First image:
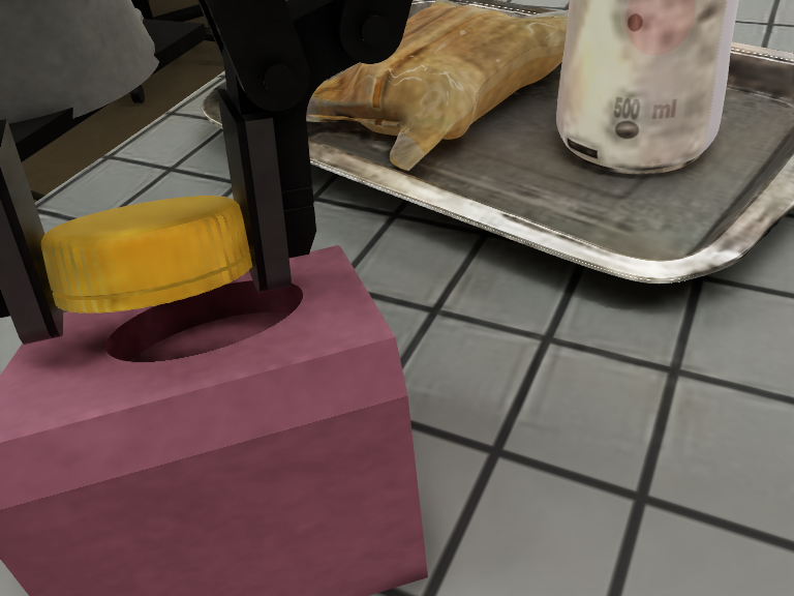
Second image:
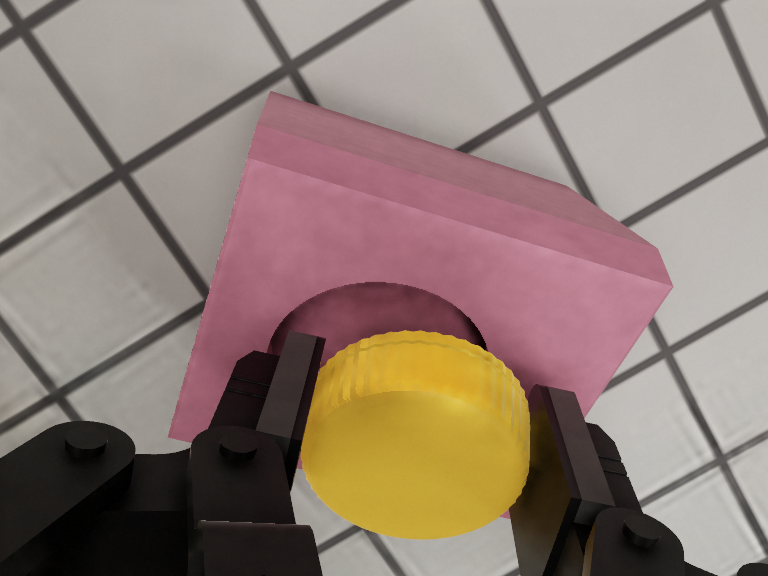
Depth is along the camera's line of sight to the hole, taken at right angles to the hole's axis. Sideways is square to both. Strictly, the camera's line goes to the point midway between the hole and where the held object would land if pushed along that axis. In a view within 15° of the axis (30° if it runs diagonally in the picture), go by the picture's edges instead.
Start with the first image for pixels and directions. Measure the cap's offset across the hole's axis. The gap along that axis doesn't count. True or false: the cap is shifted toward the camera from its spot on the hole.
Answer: True
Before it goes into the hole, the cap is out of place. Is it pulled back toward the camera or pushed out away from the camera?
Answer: Pulled back
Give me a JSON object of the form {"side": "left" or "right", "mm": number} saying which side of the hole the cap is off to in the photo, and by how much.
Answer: {"side": "left", "mm": 7}
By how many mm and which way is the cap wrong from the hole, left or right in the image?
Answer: 7 mm left
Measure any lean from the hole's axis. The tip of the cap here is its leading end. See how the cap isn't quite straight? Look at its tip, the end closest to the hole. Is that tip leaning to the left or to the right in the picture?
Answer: Left
